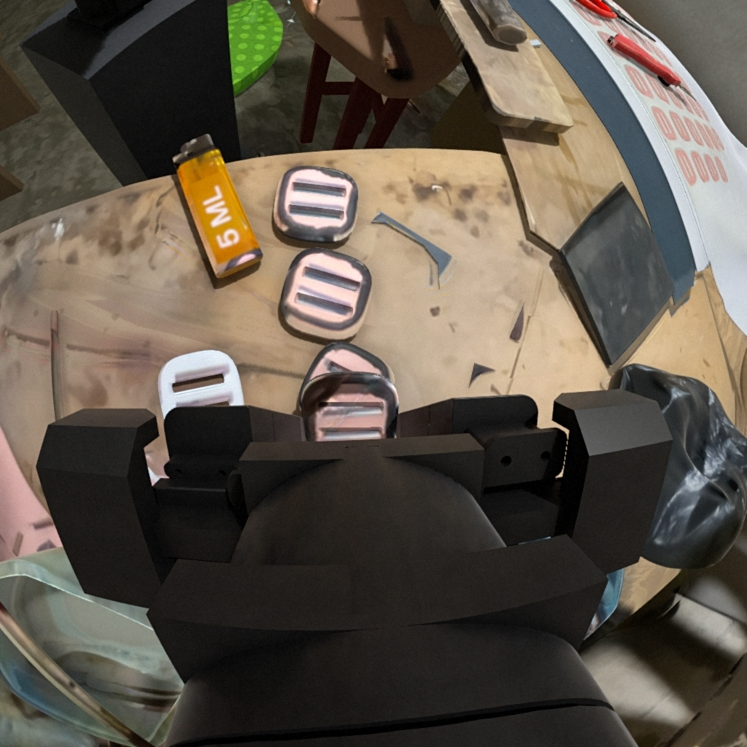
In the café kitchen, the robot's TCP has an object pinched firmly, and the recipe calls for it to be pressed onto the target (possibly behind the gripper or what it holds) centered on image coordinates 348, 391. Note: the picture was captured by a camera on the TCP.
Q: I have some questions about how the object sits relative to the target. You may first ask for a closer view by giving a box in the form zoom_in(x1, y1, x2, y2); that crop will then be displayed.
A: zoom_in(210, 280, 450, 520)
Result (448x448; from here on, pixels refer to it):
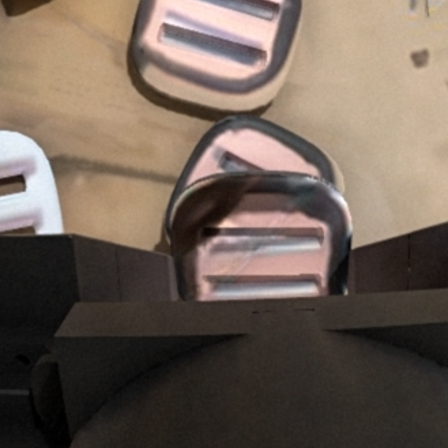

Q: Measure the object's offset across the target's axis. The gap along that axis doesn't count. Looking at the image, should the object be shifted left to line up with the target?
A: No

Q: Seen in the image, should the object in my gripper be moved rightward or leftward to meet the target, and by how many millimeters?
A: Rightward, 1.4 mm

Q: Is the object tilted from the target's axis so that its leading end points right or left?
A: right

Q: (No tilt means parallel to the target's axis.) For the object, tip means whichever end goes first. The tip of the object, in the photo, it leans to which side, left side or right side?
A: right

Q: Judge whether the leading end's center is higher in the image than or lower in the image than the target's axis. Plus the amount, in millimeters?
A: 8.9 mm lower

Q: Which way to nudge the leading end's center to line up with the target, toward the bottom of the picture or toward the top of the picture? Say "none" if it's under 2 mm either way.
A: up

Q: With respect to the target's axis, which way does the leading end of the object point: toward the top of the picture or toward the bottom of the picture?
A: up

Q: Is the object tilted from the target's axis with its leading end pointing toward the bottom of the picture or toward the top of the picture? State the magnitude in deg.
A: 27° up
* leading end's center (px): [261, 246]
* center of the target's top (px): [257, 208]
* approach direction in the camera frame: [-0.25, -0.02, 0.97]
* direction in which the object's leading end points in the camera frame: [-0.06, -0.47, 0.88]
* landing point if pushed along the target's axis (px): [253, 241]
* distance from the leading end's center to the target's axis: 9.0 mm
